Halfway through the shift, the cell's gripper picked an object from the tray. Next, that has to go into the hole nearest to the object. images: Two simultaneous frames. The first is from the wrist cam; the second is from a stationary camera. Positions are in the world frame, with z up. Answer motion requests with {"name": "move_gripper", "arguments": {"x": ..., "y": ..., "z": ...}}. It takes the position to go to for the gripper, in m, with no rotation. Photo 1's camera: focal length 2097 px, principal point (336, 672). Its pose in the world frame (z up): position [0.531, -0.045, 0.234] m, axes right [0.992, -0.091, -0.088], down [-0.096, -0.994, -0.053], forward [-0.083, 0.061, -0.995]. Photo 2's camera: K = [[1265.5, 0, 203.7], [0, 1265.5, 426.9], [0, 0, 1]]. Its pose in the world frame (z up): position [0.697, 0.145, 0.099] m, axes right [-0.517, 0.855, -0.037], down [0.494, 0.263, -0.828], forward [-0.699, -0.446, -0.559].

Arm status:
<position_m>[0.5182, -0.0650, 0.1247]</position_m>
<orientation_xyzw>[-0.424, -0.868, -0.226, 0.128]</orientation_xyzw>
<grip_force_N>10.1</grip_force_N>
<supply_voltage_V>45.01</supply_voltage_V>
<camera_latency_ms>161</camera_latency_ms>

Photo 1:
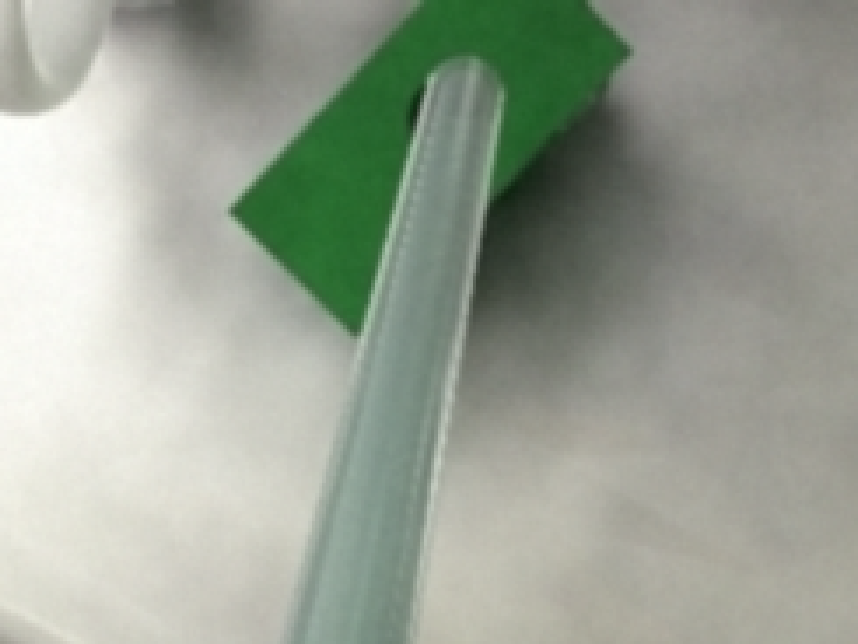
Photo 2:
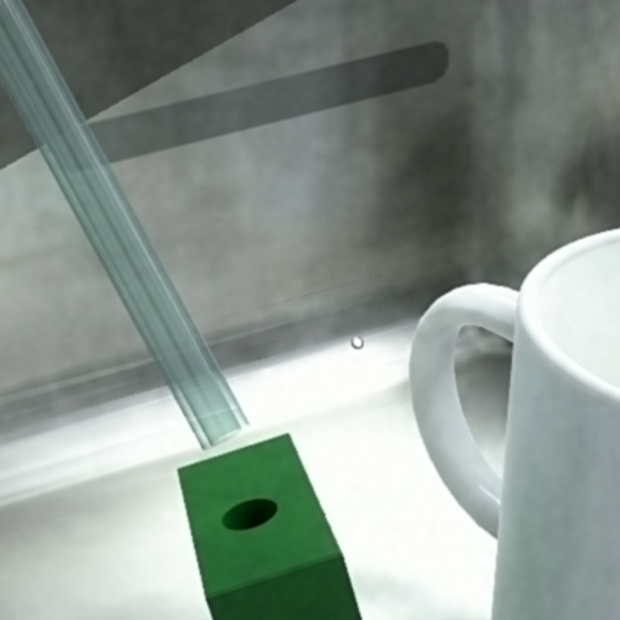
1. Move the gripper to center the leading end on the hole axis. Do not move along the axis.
{"name": "move_gripper", "arguments": {"x": 0.5156, "y": -0.0675, "z": 0.1239}}
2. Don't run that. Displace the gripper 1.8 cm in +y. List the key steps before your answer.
Now at [0.5182, -0.0650, 0.1247]
Move by [0.0000, 0.0180, 0.0000]
x: 0.5182 + 0.0000 = 0.5182
y: -0.0650 + 0.0180 = -0.0470
z: 0.1247 + 0.0000 = 0.1247
Answer: {"name": "move_gripper", "arguments": {"x": 0.5182, "y": -0.0470, "z": 0.1247}}
